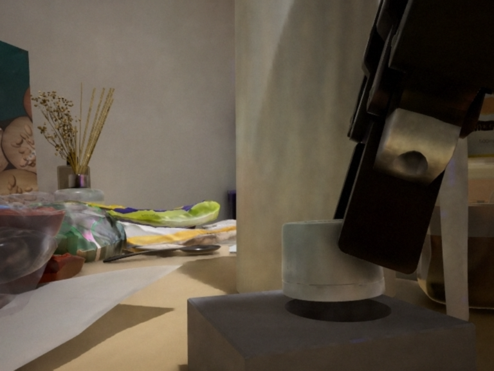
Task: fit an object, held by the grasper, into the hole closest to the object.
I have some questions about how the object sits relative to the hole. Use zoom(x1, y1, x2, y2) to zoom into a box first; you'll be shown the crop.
zoom(250, 170, 450, 370)
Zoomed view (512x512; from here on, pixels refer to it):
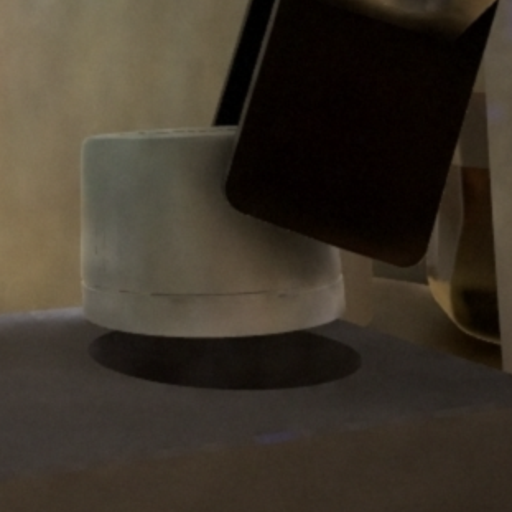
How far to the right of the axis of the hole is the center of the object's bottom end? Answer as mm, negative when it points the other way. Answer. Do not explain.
-1.1
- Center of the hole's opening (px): (222, 351)
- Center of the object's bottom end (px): (212, 308)
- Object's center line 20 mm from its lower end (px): (201, 144)
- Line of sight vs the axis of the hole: 76.3 degrees
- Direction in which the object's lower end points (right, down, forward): [0.06, 1.00, -0.05]
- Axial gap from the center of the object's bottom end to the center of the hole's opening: 5.2 mm
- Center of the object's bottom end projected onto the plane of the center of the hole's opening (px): (212, 351)
